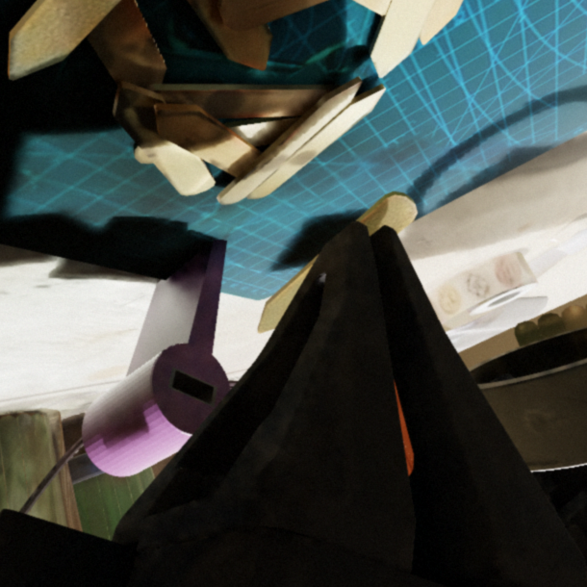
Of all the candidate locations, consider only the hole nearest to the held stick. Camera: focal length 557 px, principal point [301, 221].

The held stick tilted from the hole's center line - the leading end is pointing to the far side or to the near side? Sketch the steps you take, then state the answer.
If it were straight, the held stick would be seen about 48° from end-on
It's seen about 57° from end-on
Its tail end leans 57 - 48 = 9° to the far side, so its leading end points to the near side
Answer: Near side
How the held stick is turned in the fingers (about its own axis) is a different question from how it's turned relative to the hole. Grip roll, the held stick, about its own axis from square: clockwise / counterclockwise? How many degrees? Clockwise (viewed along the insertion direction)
Counterclockwise, 5 degrees
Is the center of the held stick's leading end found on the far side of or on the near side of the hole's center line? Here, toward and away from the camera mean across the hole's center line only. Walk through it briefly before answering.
Leading end at [258, 331], hole at [193, 387]
Gap along the axis ≈ 30.8 mm
Pushed straight in, it lands at [195, 372]
Its miss has a component of 9.2 px to the far side
Scale that way ≈ 2.6 px/mm
Offset = 9.2 / 2.6 = 3.5 mm
Answer: Far side
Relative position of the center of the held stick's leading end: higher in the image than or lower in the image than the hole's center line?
Higher
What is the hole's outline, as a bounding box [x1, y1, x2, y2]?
[172, 370, 213, 404]
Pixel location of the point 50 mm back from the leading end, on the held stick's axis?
[388, 216]
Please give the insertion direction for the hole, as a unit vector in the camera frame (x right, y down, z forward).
[-0.67, 0.52, 0.53]
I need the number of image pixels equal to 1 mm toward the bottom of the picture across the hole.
3.3
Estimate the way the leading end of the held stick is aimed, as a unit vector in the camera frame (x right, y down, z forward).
[-0.67, 0.64, 0.38]
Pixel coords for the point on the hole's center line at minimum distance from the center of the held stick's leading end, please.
[257, 347]
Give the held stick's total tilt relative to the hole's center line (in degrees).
11 degrees
